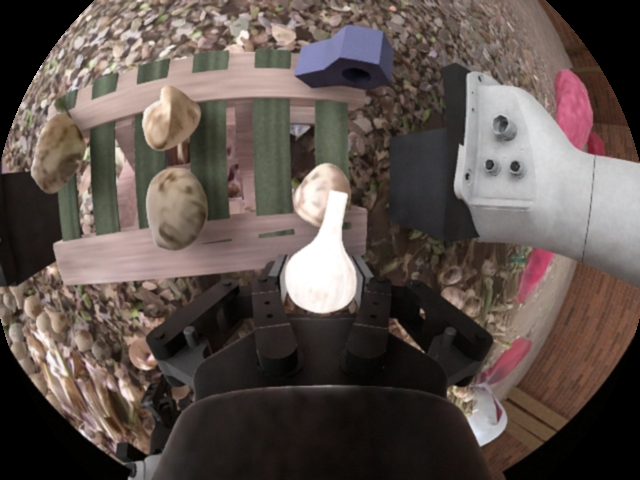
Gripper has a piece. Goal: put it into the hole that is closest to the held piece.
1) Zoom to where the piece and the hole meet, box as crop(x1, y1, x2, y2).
crop(230, 50, 520, 340)
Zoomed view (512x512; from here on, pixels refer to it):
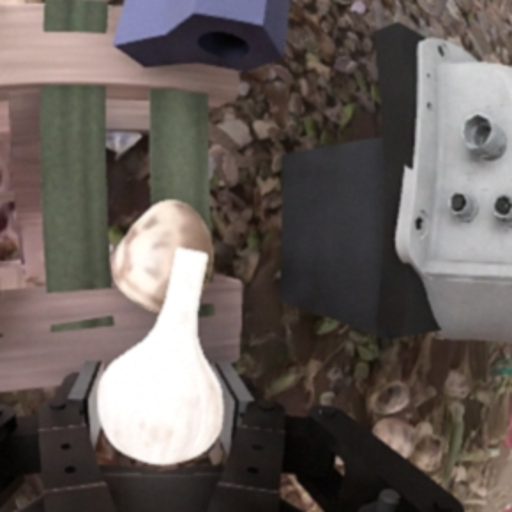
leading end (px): (192,250)
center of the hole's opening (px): (223,45)
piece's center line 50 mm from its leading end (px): (164,387)
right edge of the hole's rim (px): (249,50)
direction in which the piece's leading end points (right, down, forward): [0.19, -0.96, -0.22]
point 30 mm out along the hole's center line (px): (210,115)
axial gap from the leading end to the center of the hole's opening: 78.5 mm
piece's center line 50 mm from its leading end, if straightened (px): (165,388)
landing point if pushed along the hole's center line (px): (229,46)
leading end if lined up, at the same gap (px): (186,248)
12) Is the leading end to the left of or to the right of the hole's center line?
right
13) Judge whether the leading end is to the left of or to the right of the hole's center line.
right
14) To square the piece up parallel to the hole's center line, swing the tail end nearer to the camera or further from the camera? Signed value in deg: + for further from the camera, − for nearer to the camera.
-1
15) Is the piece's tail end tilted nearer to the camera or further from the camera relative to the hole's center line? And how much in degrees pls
further, 1°
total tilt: 1°
